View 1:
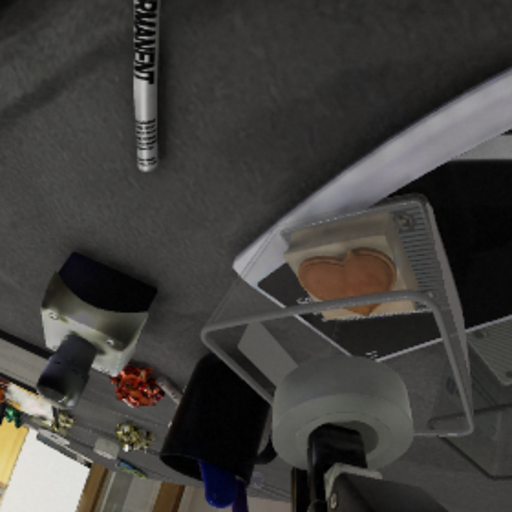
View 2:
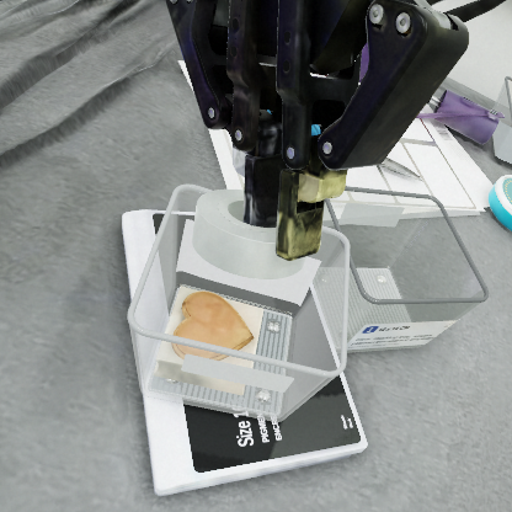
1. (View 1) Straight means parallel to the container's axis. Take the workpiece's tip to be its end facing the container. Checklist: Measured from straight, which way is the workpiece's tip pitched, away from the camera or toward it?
The tip is pitched 14° away from the camera.
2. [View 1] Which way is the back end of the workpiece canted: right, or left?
It's canted right.
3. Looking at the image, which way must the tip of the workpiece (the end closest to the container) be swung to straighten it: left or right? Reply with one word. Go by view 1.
right
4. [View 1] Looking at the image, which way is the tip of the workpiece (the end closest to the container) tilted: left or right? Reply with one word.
left
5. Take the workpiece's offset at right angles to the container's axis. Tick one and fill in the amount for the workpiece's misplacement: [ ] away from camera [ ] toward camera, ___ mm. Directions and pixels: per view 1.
Toward camera, 7 mm
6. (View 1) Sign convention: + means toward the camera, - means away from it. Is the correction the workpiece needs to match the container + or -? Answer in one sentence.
The correction is -.
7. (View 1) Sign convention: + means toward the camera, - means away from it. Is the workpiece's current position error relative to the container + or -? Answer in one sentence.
The error is +.
